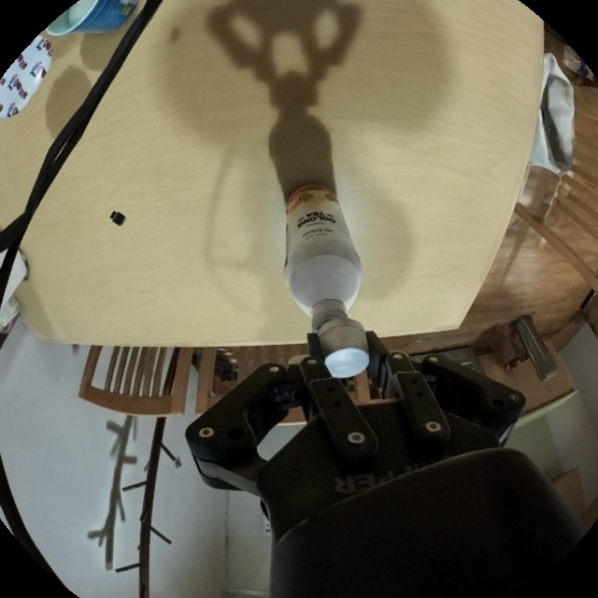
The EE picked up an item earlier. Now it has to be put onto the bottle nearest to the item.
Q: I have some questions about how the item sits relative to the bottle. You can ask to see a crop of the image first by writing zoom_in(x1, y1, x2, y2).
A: zoom_in(310, 300, 410, 400)
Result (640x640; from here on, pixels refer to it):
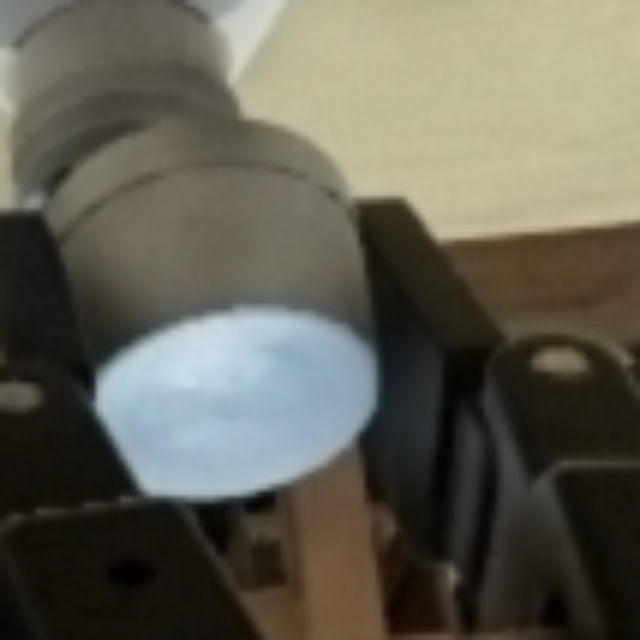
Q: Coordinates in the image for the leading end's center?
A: [195, 234]
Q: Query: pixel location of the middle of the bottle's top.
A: [137, 217]
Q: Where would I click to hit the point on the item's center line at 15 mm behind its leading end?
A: [217, 345]
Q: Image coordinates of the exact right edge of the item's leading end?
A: [352, 206]
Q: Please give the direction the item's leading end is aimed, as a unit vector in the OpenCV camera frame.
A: [-0.02, -0.60, 0.80]
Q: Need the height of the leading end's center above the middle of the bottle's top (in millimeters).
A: 8.0 mm
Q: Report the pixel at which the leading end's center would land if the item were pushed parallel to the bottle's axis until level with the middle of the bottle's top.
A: [185, 173]
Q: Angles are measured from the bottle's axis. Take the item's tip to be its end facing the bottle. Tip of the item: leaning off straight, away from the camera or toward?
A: Away
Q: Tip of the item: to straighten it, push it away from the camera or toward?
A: Toward
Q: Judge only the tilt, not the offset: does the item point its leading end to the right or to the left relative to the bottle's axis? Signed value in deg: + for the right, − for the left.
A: -2
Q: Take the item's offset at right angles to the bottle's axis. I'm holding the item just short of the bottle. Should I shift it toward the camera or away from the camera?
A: I should shift it away from the camera.
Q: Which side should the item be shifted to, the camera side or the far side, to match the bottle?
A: The far side, 6.5 mm.
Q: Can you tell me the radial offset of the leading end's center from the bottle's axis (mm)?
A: 8.7 mm
